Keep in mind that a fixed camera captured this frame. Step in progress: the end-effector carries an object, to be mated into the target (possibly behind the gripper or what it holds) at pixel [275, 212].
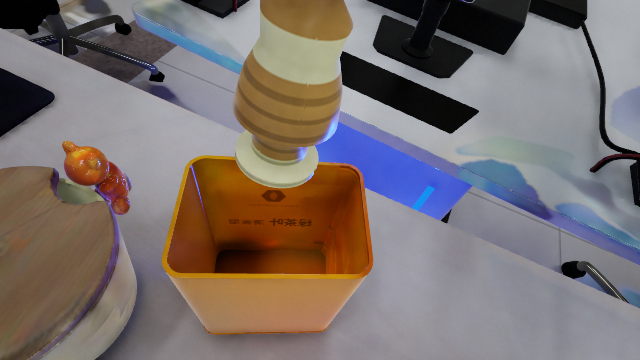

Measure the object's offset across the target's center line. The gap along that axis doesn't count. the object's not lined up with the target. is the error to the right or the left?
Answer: to the left
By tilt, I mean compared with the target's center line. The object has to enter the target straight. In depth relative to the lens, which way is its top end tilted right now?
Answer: Away from the lens
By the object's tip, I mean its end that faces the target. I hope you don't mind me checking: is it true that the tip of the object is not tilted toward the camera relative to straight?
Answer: No
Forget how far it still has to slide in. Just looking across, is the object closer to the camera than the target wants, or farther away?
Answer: farther away
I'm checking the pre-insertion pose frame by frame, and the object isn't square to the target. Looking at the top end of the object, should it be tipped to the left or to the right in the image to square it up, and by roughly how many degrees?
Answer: To the left, about 6°
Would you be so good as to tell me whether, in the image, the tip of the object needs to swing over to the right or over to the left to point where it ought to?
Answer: It needs to swing 6° over to the right.
